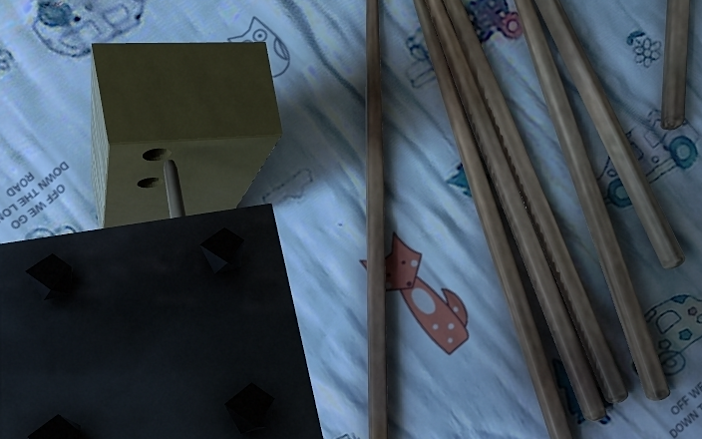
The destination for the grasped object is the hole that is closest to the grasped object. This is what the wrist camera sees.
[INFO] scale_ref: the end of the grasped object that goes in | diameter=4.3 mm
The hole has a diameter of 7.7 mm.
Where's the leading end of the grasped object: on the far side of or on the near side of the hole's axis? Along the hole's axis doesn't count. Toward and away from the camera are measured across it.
Near side
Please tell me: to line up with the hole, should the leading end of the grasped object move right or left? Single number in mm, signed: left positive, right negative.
3
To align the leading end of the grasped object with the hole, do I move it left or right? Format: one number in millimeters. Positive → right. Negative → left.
-3
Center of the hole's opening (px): (156, 154)
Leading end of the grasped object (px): (169, 162)
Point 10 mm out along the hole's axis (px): (163, 191)
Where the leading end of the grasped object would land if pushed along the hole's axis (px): (167, 150)
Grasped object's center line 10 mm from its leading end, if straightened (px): (175, 199)
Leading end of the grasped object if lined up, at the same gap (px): (158, 166)
